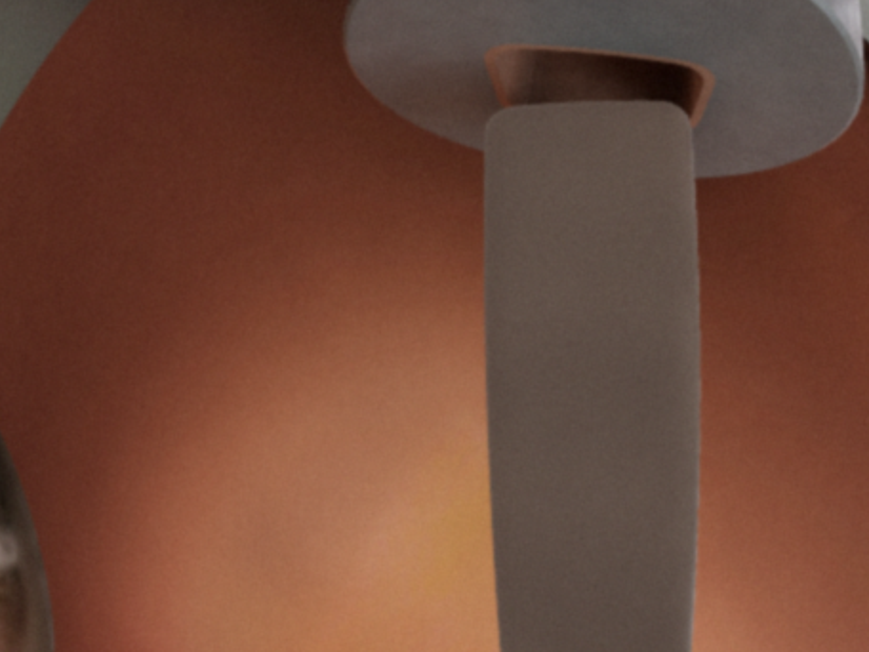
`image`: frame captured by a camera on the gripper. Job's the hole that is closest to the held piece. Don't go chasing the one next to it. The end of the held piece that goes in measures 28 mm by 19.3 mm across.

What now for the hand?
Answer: Swing the held piece's tail end 8° left, pivoting on its leading end. Twist it 2° clockwise, as seen from its tail end. Move the held piece 0.8 mm right and 1.9 mm away from the camera. Then slide it straight in.
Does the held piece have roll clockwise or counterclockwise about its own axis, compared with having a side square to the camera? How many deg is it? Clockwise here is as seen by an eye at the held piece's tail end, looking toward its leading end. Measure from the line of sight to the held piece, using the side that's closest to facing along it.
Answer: Counterclockwise, 2°
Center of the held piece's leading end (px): (588, 120)
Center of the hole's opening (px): (598, 89)
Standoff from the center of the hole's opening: 6.8 mm
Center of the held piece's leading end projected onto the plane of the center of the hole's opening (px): (594, 82)
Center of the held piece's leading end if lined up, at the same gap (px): (593, 126)
